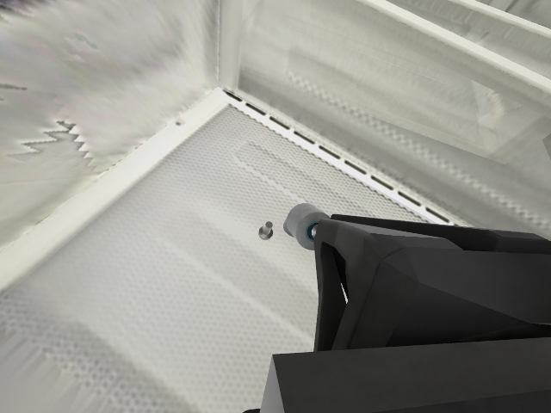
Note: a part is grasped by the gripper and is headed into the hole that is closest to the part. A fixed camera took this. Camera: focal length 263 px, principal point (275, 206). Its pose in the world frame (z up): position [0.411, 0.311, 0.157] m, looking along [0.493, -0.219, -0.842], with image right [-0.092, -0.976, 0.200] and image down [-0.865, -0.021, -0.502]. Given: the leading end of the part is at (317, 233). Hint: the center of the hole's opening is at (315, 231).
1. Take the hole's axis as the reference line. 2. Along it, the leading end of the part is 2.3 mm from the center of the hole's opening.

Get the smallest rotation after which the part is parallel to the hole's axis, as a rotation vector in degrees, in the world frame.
[-1, -27, -1]
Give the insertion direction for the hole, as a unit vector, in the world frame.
[0.70, 0.00, -0.72]
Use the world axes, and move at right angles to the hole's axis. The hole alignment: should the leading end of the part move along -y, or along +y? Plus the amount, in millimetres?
+y, 0.2 mm
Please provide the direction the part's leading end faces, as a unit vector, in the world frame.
[0.30, 0.04, -0.95]
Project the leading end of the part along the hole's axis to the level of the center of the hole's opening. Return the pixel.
(316, 231)
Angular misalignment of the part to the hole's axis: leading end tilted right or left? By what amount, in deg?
Unclear from this view: probably between 14° left and 17° right. A closer look or another angle would help.
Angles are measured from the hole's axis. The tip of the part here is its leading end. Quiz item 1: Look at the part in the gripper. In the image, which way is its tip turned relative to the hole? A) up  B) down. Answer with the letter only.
B
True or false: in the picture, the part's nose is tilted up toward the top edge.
False
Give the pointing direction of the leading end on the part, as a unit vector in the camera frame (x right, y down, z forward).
[-0.25, 0.22, 0.94]
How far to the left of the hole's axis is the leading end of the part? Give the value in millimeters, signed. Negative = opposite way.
-0.2
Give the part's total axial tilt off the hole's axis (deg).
27°
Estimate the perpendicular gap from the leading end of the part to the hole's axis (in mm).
0.3 mm
